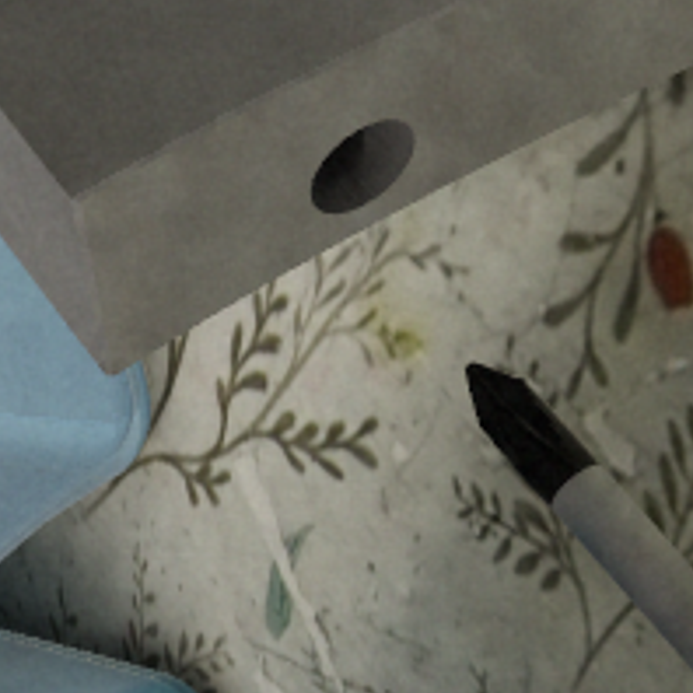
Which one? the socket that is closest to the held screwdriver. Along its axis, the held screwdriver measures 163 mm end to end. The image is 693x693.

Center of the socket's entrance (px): (363, 167)
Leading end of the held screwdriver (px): (469, 366)
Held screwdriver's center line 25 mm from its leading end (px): (658, 579)
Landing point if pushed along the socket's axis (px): (316, 191)
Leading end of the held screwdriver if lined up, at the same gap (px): (518, 338)
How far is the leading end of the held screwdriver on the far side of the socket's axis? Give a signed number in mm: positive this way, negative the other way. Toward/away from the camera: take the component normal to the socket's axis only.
-2
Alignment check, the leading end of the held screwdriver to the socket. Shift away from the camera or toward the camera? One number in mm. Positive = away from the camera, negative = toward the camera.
2
